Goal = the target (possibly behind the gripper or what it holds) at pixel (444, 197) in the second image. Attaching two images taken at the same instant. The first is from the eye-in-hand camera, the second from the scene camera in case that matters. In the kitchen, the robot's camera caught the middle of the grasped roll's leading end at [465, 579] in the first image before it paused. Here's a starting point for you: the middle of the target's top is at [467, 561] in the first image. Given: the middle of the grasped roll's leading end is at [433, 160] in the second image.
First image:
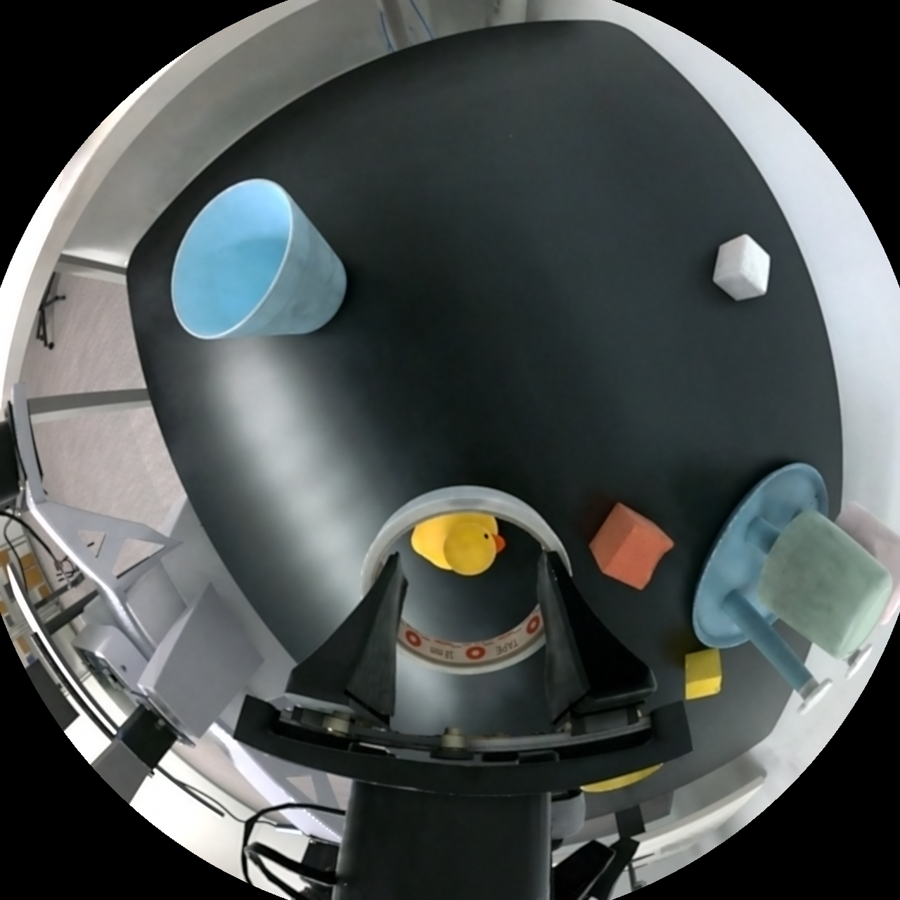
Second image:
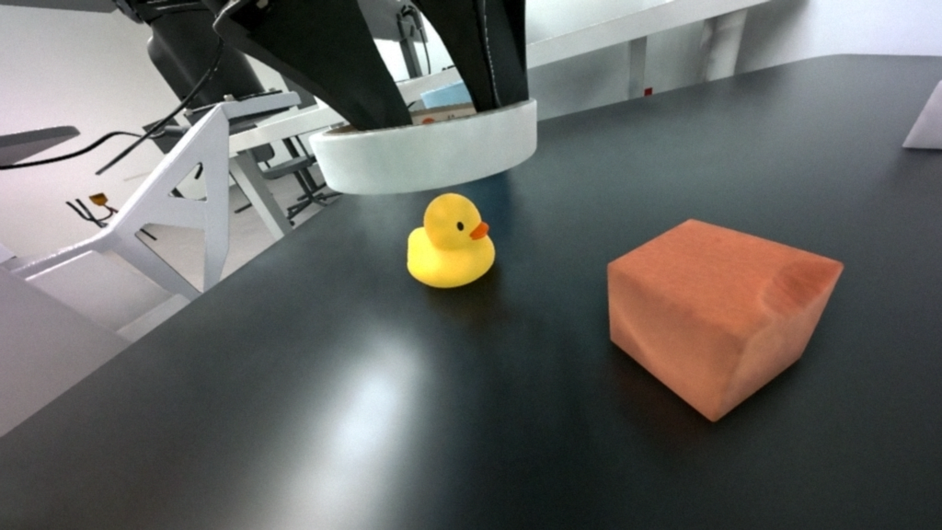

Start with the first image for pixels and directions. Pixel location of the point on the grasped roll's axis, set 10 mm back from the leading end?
[466, 590]
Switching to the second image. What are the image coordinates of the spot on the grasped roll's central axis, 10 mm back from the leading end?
[428, 135]
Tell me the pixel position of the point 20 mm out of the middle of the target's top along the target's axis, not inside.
[430, 154]
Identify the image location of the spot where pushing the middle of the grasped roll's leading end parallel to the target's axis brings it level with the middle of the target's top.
[445, 197]
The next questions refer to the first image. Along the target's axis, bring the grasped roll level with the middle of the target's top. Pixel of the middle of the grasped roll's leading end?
[467, 560]
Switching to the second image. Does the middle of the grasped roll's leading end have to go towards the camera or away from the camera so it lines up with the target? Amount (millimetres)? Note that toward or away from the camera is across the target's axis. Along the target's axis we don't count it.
towards, 0.4 mm
